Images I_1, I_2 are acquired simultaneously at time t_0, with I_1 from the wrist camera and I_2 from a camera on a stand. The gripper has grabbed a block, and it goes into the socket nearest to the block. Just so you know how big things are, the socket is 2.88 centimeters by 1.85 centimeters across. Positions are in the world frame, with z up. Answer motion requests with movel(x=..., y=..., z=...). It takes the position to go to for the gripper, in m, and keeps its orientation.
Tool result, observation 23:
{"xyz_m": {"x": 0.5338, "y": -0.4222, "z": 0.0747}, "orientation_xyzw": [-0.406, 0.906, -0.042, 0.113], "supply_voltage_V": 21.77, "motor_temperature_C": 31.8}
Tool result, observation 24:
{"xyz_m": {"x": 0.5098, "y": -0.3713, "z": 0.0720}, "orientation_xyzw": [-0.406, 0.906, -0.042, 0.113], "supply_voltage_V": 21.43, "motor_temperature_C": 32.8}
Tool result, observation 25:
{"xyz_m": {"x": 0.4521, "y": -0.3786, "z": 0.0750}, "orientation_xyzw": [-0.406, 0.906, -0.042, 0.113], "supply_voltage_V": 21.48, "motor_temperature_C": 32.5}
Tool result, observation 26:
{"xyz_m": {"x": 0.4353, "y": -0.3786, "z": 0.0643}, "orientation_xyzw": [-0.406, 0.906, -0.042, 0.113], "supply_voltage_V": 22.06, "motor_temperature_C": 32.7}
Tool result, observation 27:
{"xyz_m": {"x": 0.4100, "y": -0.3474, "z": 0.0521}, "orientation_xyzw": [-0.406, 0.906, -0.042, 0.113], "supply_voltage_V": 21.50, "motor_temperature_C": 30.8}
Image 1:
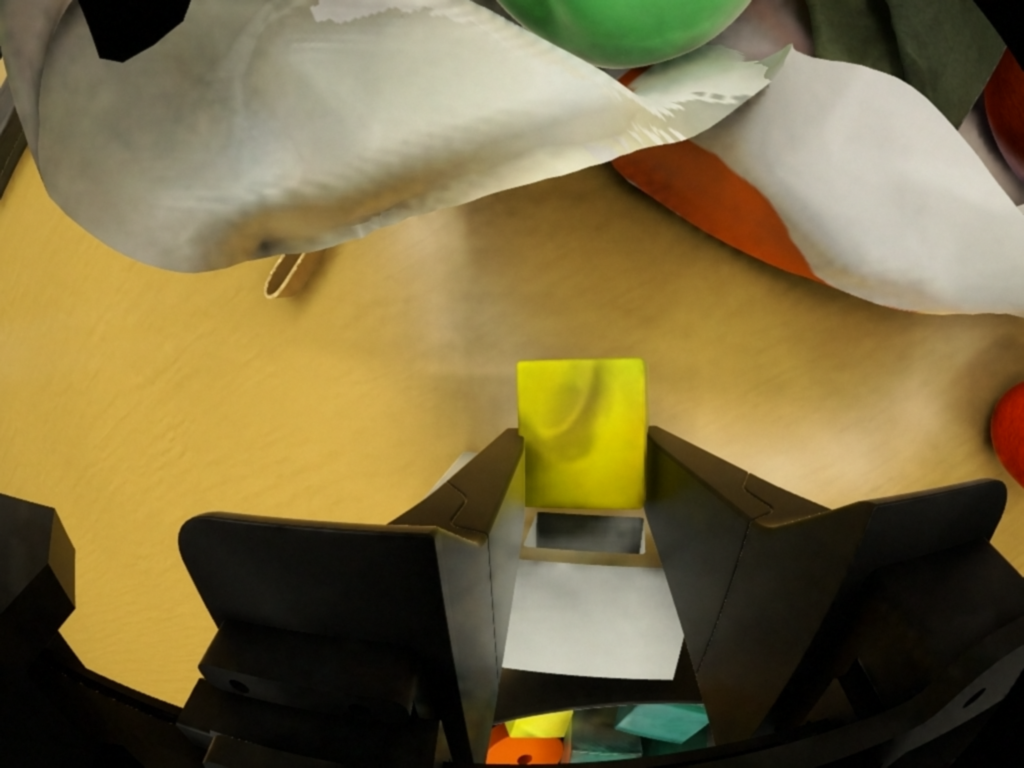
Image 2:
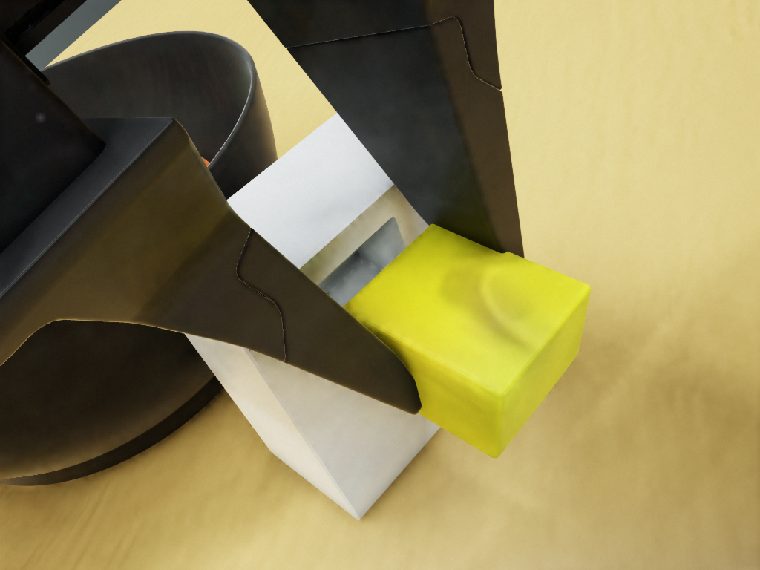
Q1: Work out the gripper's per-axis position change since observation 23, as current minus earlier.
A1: {"x": -0.1238, "y": 0.0748, "z": -0.0226}

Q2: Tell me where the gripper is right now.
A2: {"x": 0.4100, "y": -0.3474, "z": 0.0521}
